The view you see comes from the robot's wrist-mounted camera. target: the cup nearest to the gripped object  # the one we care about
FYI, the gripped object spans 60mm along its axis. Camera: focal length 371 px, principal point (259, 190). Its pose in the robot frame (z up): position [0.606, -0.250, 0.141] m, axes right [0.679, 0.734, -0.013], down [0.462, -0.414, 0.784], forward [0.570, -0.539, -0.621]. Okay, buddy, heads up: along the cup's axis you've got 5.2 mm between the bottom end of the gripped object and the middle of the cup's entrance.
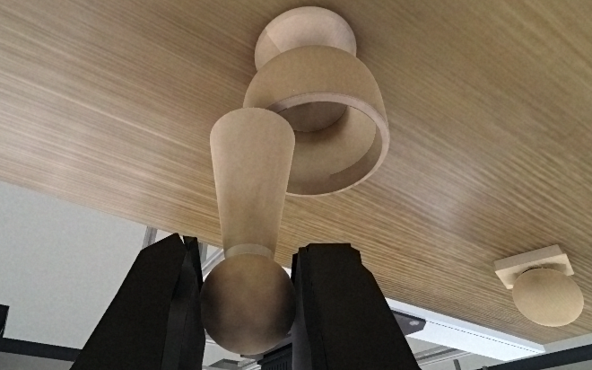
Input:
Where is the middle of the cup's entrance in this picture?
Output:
(314, 153)

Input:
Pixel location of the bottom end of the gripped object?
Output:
(252, 141)

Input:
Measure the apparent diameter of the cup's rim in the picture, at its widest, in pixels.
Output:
133

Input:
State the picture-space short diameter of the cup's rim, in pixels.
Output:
92

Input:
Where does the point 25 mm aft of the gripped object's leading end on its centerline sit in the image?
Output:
(250, 208)

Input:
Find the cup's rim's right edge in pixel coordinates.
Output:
(381, 150)

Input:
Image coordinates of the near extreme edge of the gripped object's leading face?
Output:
(247, 106)

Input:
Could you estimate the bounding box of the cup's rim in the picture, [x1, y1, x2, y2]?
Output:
[249, 100, 382, 193]

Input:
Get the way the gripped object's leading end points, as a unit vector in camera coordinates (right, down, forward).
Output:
[0.01, -0.76, 0.65]

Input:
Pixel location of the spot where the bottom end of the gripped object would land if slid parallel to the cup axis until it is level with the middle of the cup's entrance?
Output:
(252, 129)

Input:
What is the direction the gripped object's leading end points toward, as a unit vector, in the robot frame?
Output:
[0.03, -0.03, -1.00]

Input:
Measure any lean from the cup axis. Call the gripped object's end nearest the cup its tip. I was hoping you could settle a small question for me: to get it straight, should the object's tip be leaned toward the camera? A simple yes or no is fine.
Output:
Yes

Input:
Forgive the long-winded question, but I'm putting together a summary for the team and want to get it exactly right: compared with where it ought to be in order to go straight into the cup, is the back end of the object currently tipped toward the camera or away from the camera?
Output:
Toward

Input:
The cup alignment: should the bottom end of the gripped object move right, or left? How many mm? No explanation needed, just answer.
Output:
19 mm right

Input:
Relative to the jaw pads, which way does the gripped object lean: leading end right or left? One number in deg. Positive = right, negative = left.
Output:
1

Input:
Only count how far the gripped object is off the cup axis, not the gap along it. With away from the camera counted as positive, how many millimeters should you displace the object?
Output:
12 mm

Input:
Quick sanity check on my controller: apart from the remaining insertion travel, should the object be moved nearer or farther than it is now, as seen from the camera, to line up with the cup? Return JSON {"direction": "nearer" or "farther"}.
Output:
{"direction": "farther"}
